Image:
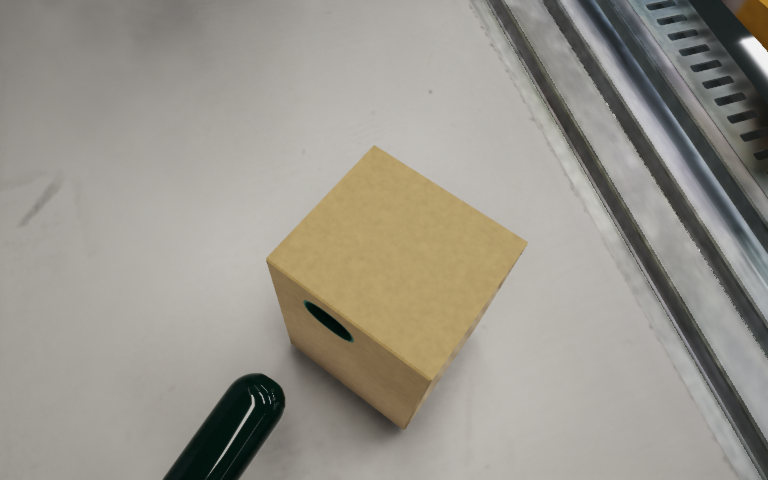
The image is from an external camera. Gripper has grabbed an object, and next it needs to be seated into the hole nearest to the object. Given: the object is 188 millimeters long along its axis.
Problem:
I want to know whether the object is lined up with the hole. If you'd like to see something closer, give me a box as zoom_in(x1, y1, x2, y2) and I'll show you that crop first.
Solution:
zoom_in(150, 210, 420, 480)
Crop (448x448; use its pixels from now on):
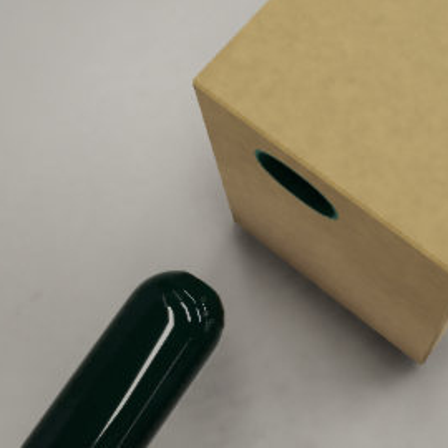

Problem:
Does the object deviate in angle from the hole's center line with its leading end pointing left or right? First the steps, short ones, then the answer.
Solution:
Leading end at (202,281)
20 mm back along its center line: (112,408)
If it were straight, that would be at (101,400)
The difference has a component of 12.9 px right
At about 7.47 px/mm, that's 12.9 / 7.47 = 1.7 mm
Its rear end leans asin(1.7 / 20) = 5° that way, so its leading end points left
Answer: Left

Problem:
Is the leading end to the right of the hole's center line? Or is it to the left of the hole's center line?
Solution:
Left

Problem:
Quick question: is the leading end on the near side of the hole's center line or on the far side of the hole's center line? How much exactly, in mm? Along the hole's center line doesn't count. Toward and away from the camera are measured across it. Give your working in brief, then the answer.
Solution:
Leading end at (202,281), hole at (295,185)
Gap along the axis ≈ 20.0 mm
Pushed straight in, it lands at (291,175)
Its miss has a component of 4.3 px to the near side
Scale that way ≈ 1.61 px/mm
Offset = 4.3 / 1.61 = 2.7 mm
Answer: 2.7 mm to the near side
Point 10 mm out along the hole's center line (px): (253,235)
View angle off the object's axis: 83°
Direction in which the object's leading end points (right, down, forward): [0.52, -0.74, 0.42]
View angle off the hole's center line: 76°
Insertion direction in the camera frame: [0.59, -0.70, 0.40]
